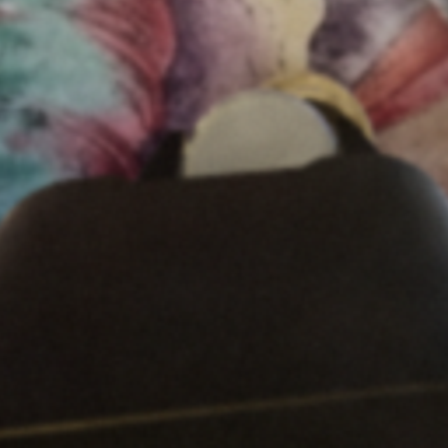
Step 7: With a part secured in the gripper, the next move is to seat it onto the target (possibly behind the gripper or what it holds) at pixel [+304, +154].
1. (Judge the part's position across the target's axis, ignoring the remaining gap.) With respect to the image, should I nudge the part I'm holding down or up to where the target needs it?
up

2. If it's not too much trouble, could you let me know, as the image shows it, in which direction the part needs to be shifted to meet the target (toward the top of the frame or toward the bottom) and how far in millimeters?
Toward the top of the frame, 1.8 mm

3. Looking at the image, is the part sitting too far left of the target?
Yes
